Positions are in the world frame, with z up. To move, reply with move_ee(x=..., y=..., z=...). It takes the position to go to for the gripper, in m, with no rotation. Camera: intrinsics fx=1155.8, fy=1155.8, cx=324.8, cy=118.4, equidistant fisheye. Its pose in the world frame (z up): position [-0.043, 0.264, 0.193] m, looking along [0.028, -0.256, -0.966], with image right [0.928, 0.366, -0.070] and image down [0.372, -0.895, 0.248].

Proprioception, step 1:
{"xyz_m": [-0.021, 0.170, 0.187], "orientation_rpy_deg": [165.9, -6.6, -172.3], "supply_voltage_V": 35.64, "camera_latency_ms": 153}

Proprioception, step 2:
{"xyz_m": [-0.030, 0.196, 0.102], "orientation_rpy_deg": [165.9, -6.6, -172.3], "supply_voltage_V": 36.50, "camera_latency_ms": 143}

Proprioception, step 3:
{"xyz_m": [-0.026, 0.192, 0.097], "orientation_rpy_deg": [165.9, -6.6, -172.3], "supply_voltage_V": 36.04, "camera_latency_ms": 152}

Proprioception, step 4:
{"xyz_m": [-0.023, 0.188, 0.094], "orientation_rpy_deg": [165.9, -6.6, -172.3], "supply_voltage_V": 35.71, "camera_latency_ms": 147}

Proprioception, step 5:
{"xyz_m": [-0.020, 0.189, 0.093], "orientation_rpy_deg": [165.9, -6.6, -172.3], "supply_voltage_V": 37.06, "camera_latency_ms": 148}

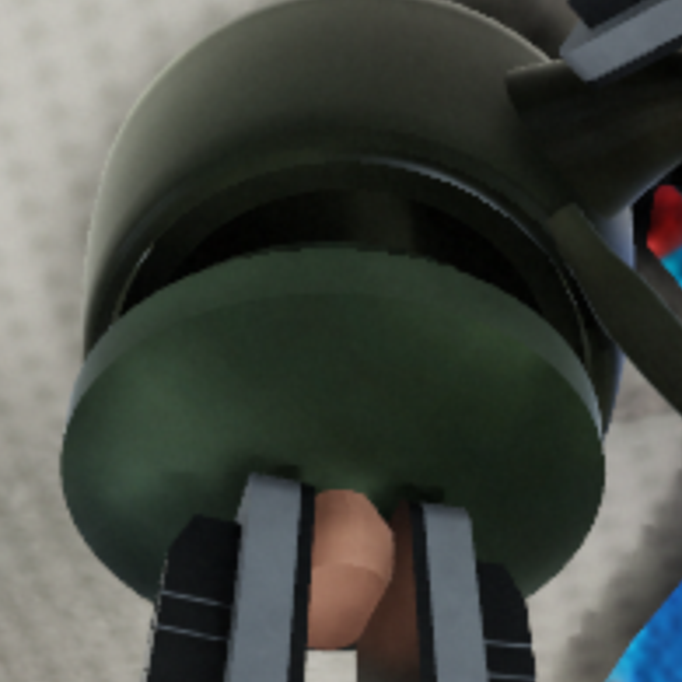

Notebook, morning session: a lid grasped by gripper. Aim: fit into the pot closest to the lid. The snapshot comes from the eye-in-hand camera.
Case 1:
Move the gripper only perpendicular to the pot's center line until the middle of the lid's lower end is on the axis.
move_ee(x=-0.018, y=0.185, z=0.093)

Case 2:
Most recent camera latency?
148 ms
